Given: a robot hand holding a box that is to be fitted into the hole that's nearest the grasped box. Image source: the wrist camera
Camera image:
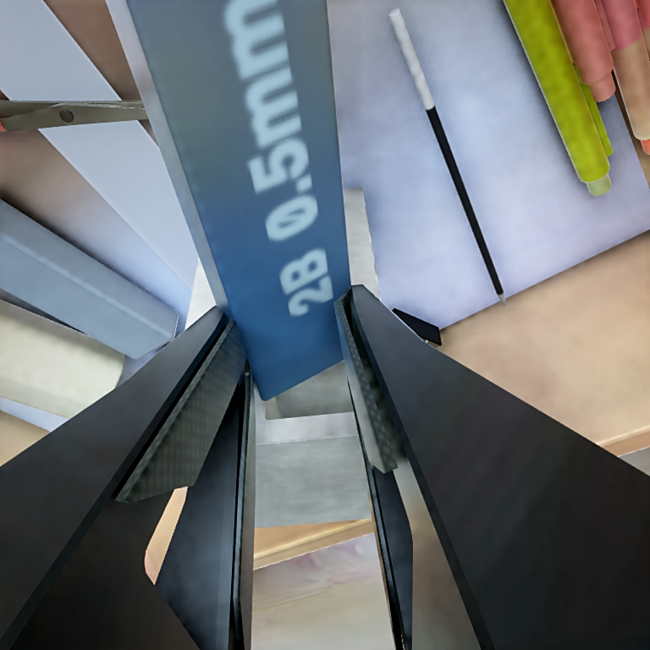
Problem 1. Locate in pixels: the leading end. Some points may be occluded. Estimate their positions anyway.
[296, 357]

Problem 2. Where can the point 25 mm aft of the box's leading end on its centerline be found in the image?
[277, 271]

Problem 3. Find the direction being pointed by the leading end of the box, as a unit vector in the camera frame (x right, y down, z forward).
[0.10, 0.67, 0.73]

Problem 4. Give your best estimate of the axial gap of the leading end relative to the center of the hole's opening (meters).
0.0142

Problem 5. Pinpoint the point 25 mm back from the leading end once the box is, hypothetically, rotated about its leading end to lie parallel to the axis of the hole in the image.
[276, 271]

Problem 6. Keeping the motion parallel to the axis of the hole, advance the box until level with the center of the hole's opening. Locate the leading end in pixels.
[305, 394]

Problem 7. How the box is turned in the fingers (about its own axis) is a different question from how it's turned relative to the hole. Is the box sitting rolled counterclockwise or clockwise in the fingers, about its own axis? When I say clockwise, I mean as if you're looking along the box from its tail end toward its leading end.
Counterclockwise

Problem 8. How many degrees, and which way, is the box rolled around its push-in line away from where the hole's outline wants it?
28° counterclockwise.

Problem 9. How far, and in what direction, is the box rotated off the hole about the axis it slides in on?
28 degrees counterclockwise

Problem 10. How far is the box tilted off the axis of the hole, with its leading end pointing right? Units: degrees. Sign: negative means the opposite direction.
0

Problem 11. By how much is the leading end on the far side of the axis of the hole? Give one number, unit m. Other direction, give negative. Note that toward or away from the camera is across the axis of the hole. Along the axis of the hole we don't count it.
-0.0009

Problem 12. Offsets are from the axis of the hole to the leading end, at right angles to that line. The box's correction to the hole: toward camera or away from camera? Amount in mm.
Away from camera, 0.9 mm.

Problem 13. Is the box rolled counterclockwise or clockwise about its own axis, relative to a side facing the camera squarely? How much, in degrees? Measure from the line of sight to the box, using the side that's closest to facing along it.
18° counterclockwise
